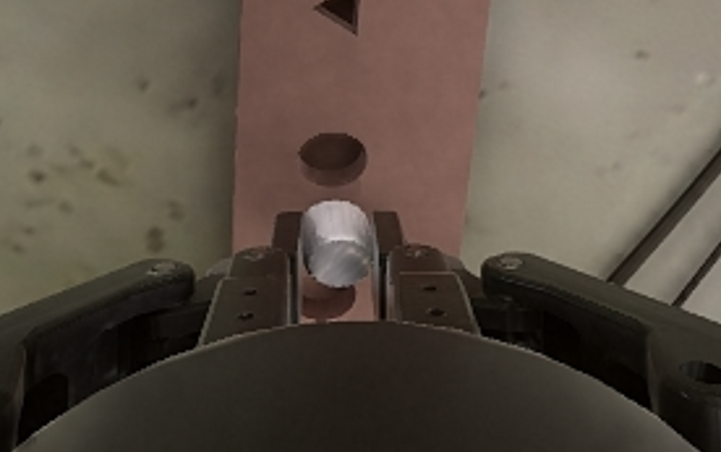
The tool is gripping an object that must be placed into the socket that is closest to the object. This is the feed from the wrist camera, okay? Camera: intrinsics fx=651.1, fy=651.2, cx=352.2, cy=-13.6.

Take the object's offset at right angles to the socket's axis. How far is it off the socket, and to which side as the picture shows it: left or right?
3 mm to the left

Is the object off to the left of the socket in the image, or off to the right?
It's off to the left.

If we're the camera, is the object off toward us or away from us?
away from us

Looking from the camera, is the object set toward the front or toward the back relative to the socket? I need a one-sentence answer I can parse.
It is set toward the back.

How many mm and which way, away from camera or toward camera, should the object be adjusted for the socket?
10 mm toward the camera.
